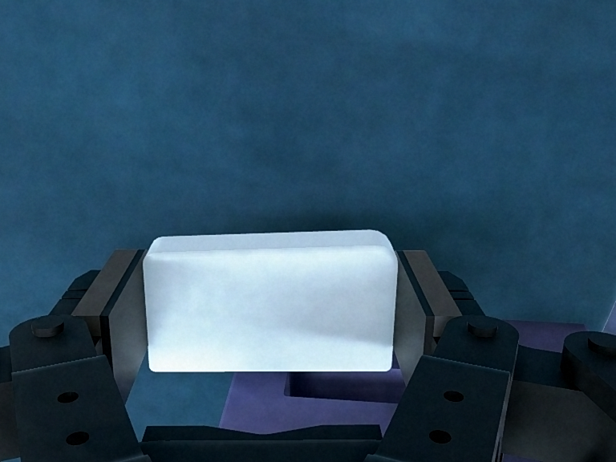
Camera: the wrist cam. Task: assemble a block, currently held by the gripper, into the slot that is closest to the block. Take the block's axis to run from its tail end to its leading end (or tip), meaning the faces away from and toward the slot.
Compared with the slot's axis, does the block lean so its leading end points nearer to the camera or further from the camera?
Nearer

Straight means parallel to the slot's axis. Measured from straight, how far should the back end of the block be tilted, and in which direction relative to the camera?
9°, toward the camera

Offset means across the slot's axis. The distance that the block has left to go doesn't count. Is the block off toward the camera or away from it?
toward

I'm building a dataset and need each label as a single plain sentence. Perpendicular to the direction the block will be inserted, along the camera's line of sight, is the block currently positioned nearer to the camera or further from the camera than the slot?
It is positioned nearer to the camera.

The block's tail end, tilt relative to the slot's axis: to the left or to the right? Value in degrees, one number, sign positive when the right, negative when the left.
1

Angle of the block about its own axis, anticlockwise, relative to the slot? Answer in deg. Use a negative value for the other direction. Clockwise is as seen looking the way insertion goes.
7

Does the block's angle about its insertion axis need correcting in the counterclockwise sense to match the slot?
No.

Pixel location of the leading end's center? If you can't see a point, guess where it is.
(271, 359)

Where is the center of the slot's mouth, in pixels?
(400, 385)

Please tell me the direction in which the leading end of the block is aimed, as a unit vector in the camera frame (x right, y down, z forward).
[-0.02, 0.94, 0.33]

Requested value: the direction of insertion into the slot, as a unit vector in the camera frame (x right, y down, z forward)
[0.00, 0.88, 0.48]

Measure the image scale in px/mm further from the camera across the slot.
2.7

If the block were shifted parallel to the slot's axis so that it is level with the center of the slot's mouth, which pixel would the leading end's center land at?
(272, 389)

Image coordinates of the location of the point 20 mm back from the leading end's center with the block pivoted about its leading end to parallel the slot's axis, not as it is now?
(269, 289)
